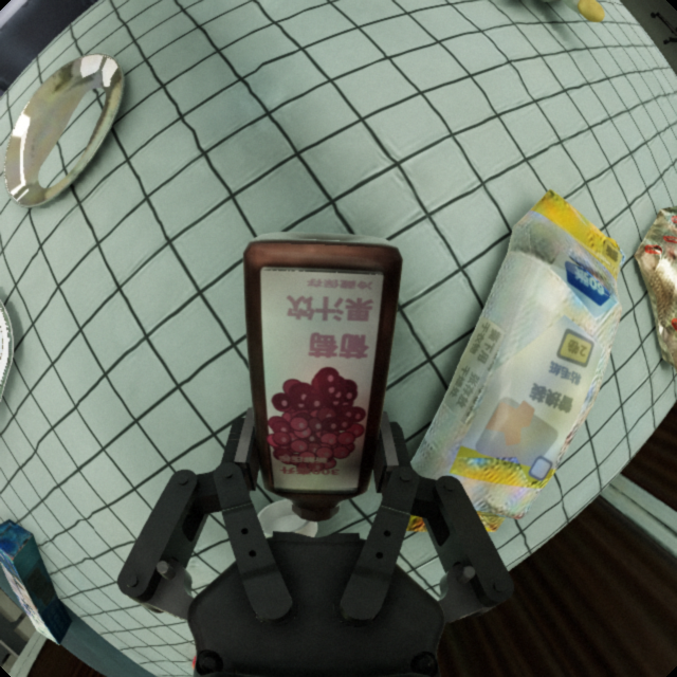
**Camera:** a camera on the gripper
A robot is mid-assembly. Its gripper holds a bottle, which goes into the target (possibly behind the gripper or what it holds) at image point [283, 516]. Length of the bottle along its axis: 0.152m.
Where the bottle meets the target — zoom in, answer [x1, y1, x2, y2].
[170, 290, 440, 560]
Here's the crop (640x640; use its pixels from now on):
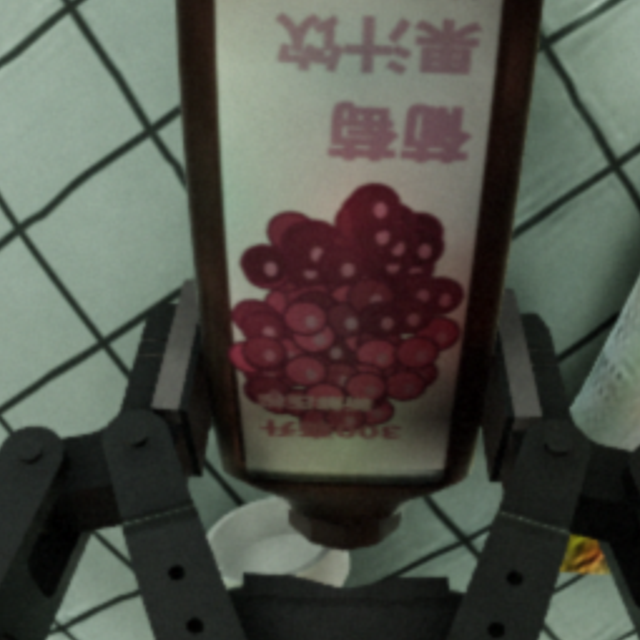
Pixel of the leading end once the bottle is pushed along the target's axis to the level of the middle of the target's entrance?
(349, 520)
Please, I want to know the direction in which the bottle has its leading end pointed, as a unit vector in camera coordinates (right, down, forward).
[-0.05, 0.91, 0.41]
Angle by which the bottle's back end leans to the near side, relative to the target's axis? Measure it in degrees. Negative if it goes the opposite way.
+19
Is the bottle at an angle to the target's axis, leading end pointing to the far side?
yes
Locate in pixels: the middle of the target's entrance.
(269, 536)
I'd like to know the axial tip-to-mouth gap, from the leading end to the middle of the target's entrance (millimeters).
6
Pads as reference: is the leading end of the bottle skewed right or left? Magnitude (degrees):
0°
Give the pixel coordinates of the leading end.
(344, 502)
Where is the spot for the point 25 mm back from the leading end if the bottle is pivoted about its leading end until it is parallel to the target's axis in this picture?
(323, 423)
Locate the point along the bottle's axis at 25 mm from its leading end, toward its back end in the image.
(345, 440)
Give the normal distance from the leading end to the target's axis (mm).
22
